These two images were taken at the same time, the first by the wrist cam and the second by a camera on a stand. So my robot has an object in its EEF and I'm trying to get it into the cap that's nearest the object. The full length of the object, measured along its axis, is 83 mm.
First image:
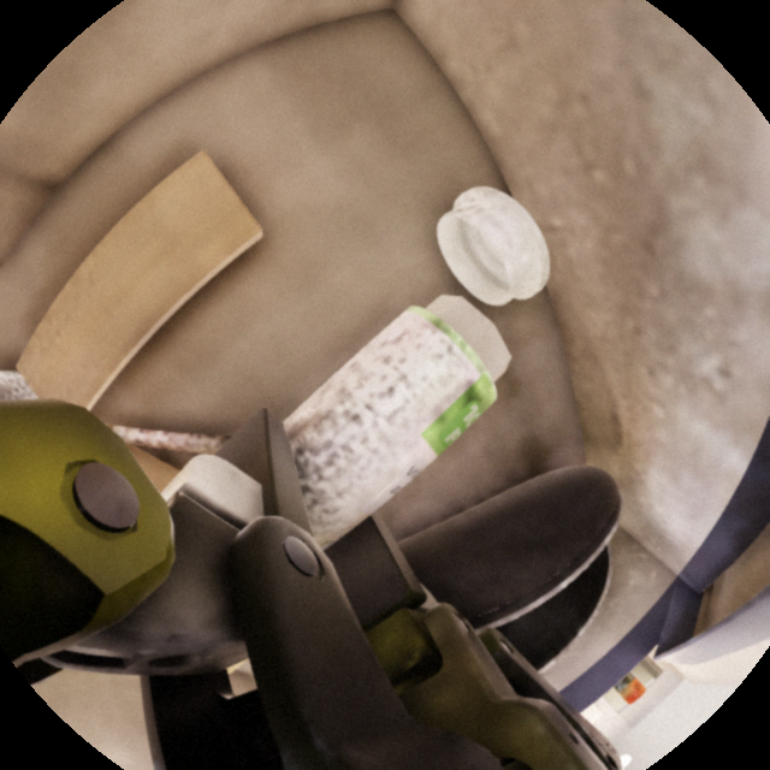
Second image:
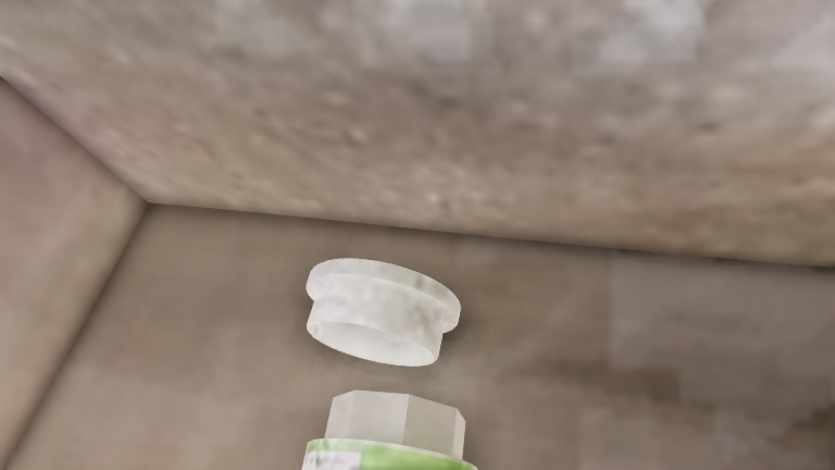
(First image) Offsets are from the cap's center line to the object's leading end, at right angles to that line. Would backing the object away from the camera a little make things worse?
No
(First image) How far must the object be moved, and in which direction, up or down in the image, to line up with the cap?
15.0 mm up
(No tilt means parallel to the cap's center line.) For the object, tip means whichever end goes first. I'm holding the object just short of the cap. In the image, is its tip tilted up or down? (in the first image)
Up
